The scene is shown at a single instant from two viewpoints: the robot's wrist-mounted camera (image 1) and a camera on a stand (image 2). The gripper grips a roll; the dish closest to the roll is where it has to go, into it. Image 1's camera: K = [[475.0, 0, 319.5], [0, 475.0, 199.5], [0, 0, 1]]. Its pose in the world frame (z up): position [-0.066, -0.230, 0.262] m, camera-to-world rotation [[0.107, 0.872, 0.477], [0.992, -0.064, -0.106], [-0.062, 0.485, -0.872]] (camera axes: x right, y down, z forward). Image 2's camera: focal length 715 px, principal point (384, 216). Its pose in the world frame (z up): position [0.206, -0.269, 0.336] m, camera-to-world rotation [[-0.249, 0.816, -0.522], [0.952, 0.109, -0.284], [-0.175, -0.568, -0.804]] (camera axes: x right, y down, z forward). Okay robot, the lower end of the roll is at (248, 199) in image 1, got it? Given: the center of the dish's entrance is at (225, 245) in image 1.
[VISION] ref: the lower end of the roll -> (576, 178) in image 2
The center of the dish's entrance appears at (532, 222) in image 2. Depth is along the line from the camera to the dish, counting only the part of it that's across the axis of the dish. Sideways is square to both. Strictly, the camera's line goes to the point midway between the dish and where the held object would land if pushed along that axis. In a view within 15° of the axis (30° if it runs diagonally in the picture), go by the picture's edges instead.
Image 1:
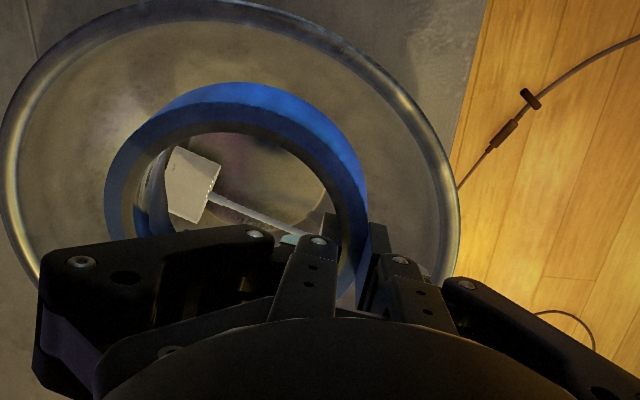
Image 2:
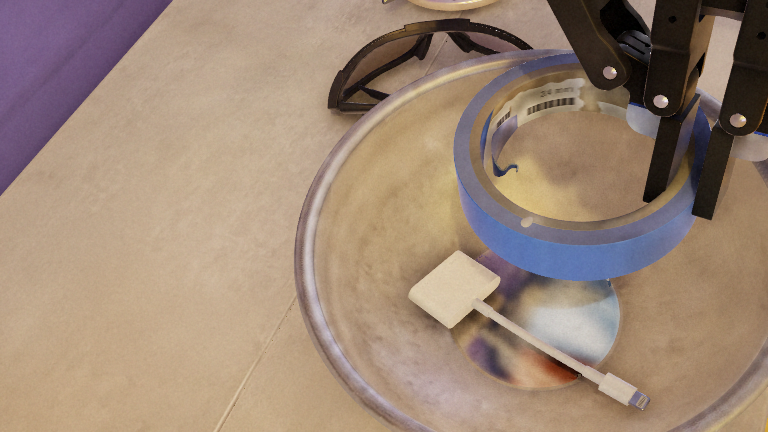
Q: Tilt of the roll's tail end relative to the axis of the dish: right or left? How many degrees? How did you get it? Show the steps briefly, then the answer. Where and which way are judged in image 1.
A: Leading end at (248, 199)
10 mm back along its center line: (243, 212)
If it were straight, that would be at (243, 212)
The difference has a component of 0.0 px left
At about 2.62 px/mm, that's 0.0 / 2.62 = 0.0 mm
Its tail end leans asin(0.0 / 10) = 0° that way
So: 0°
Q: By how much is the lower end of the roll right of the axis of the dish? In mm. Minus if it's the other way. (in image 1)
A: +1.5
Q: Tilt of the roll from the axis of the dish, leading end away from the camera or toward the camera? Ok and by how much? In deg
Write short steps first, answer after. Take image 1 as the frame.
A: If it were straight, the roll would be seen about 31° from end-on
It's seen about 31° from end-on
Its tail end leans 31 - 31 = 0°
So: 0°
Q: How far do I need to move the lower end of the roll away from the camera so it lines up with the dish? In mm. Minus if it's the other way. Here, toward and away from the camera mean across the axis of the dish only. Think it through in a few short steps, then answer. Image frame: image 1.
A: Image 1: leading end at (248, 199), dish at (225, 245)
Image 2: leading end at (576, 178), dish at (532, 222)
Let g be the gap along the axis, d the offset away from image 1's camera, and s the offset to the right in image 1
s ≈ 1.5 mm
In image 1 it looks -20.5 mm out along the axis: 0.61 g + 0.79 d = -20.5
In image 2 it looks 17.3 mm out along the axis: 0.56 g - 0.65 d - 0.51 s = 17.3
Solving: g = 1.1 mm, d = -26.8 mm
So: +26.8
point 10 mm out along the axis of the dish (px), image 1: (220, 259)
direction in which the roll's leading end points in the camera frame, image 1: [0.06, -0.48, 0.87]
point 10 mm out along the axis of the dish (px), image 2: (532, 207)
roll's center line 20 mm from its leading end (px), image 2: (578, 147)
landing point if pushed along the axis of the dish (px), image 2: (575, 180)
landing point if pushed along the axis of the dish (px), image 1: (249, 198)
